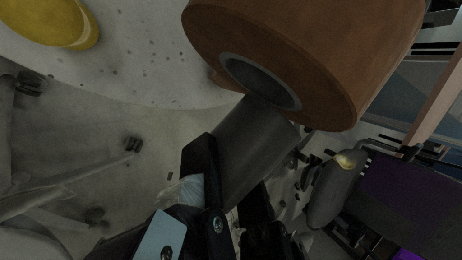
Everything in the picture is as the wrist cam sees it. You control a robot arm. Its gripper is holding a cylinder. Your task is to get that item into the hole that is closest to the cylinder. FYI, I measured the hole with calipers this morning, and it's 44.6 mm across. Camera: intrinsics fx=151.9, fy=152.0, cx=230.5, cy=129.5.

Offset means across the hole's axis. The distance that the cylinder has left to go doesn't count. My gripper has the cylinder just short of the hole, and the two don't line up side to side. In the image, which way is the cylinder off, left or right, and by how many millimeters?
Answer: Right, 17.3 mm

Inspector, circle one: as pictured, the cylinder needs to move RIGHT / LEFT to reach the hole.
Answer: Left

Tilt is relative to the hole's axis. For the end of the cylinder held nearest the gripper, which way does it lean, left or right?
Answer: left

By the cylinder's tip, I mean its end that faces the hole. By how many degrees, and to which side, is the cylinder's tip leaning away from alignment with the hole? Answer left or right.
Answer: 10.0 degrees, right

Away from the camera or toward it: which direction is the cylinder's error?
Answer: Away from the camera.

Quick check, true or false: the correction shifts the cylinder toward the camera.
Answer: True

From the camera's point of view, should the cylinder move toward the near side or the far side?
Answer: Toward the near side.
